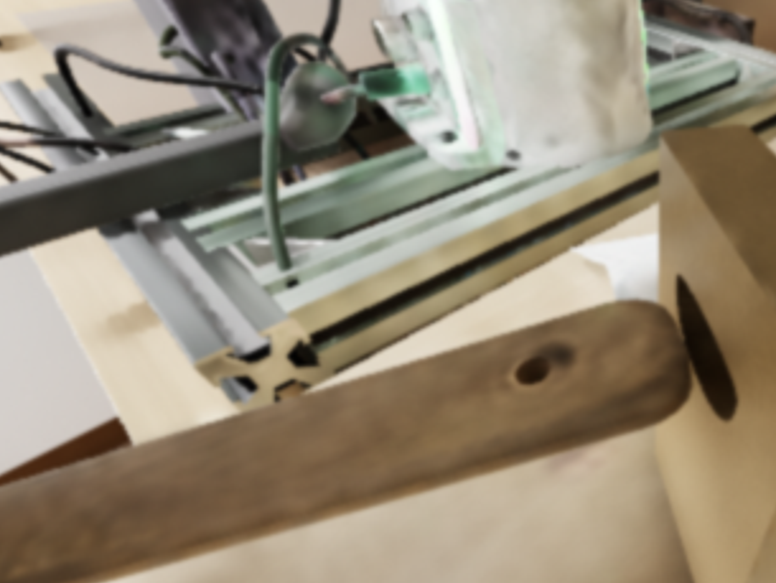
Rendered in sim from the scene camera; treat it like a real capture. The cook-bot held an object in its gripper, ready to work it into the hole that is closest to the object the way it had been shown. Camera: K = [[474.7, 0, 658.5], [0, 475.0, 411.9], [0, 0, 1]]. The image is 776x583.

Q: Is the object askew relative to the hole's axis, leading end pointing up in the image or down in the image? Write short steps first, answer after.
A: Leading end at (683, 350)
50 mm back along its center line: (392, 436)
If it were straight, that would be at (365, 402)
The difference has a component of 39.0 px down in the image
At about 6.38 px/mm, that's 39.0 / 6.38 = 6.1 mm
Its tail end leans asin(6.1 / 50) = 7° that way, so its leading end points up in the image
Answer: up

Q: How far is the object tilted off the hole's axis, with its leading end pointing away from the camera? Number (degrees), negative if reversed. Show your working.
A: If it were straight, the object would be seen about 76° from end-on
It's seen about 83° from end-on
Its tail end leans 83 - 76 = 7° away from the camera, so its leading end points toward the camera
Answer: -7

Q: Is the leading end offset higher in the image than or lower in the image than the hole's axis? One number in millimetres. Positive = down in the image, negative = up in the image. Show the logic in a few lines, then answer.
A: Leading end at (683, 350), hole at (701, 350)
Gap along the axis ≈ 2.9 mm
Pushed straight in, it lands at (699, 347)
Its miss has a component of 3.1 px up in the image
Scale that way ≈ 5.95 px/mm
Offset = 3.1 / 5.95 = 0.5 mm
Answer: -0.5
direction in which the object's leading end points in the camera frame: [0.96, -0.29, 0.04]
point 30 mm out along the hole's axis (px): (520, 380)
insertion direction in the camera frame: [0.97, -0.18, 0.17]
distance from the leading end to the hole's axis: 0.7 mm
